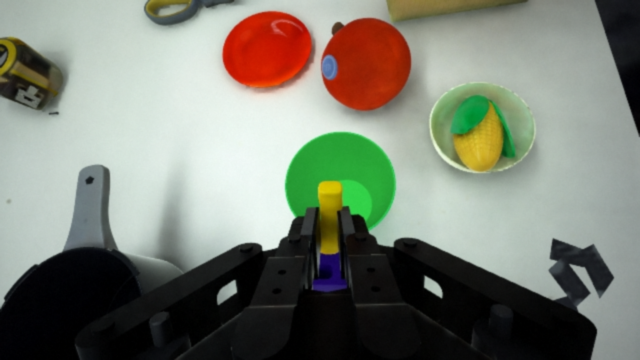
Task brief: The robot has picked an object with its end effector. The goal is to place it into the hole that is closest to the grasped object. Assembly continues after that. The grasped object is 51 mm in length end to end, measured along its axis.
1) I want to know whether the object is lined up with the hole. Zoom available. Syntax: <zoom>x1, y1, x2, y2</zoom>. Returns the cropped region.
<zoom>270, 190, 390, 310</zoom>
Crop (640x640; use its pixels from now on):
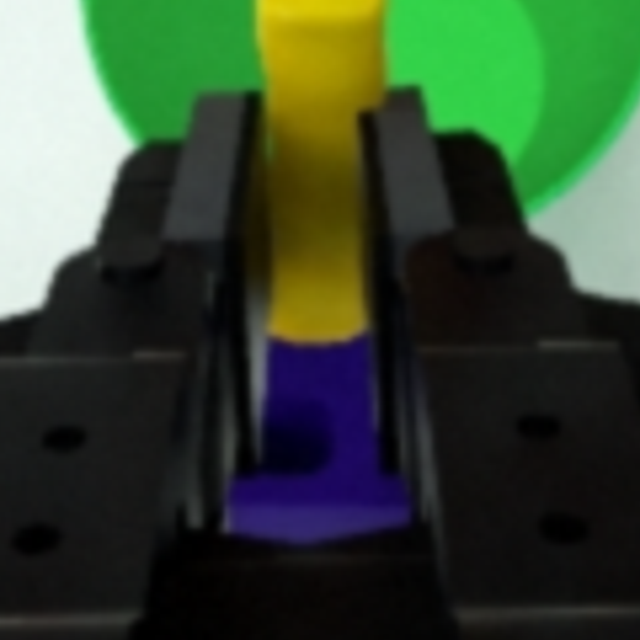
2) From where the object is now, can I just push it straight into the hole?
Not yet. Shift the object 4.1 mm to the left and 1.8 mm toward the viewer. Then slide it straight in.
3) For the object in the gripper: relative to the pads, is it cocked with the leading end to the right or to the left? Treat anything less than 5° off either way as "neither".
neither
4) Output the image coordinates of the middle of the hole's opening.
(279, 435)
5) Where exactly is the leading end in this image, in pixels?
(315, 313)
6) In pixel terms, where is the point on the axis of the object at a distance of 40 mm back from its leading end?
(318, 67)
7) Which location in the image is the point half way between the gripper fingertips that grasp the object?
(313, 206)
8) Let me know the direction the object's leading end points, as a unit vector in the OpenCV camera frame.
[0.01, 0.75, 0.66]
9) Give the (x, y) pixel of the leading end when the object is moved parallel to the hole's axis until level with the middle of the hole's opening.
(312, 423)
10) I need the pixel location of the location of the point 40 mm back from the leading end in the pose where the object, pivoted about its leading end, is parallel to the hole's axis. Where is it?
(321, 74)
